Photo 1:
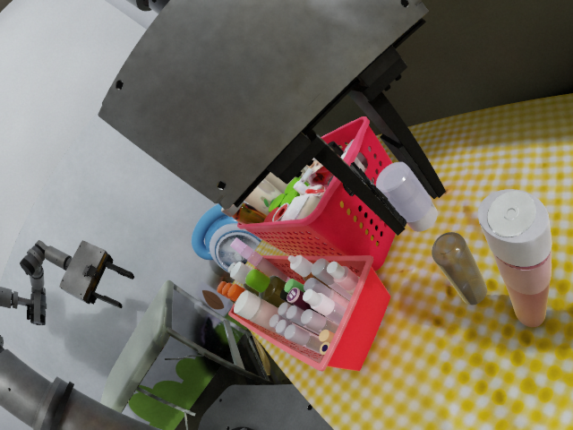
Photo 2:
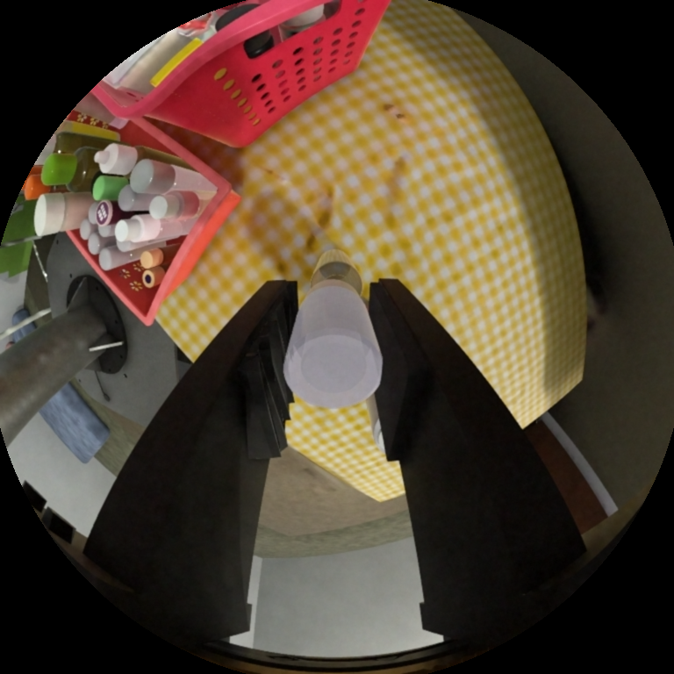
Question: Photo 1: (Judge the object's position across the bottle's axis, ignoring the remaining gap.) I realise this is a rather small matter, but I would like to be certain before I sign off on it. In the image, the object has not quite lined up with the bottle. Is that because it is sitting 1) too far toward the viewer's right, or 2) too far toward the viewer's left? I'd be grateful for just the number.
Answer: 2

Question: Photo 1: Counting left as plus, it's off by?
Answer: 2.7 mm

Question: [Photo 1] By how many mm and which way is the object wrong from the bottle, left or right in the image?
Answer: 2.7 mm left

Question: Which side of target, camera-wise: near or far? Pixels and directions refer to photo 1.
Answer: Far.

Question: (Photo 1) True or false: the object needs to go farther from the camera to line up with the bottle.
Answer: False

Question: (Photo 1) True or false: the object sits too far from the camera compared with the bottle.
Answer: True

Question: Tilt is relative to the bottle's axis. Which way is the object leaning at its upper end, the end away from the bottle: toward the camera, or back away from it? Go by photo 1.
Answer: Toward the camera
